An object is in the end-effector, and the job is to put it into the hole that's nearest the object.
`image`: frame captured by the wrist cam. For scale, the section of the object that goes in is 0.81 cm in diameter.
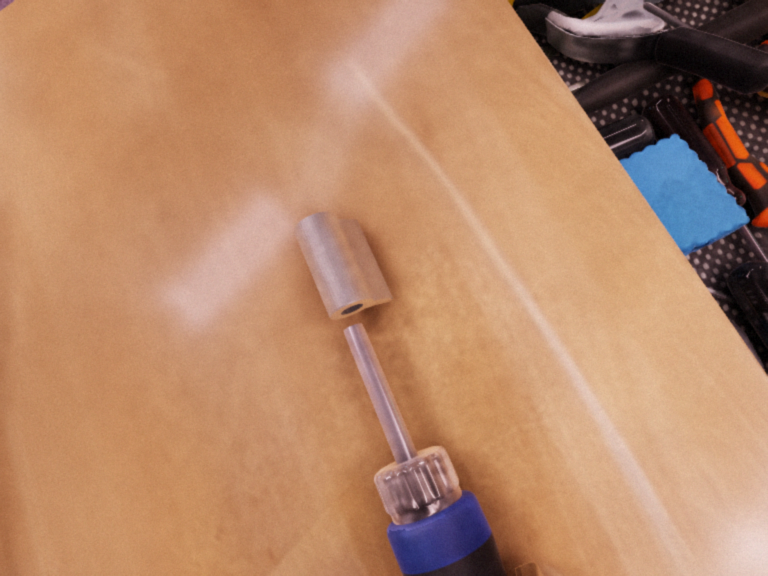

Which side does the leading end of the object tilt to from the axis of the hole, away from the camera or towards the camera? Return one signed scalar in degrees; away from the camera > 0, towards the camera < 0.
0
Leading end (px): (352, 327)
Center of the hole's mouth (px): (352, 309)
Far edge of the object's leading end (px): (353, 329)
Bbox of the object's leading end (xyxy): [343, 322, 362, 331]
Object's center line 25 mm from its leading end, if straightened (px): (379, 388)
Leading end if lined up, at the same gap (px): (358, 324)
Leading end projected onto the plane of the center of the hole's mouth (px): (346, 312)
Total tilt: 0°
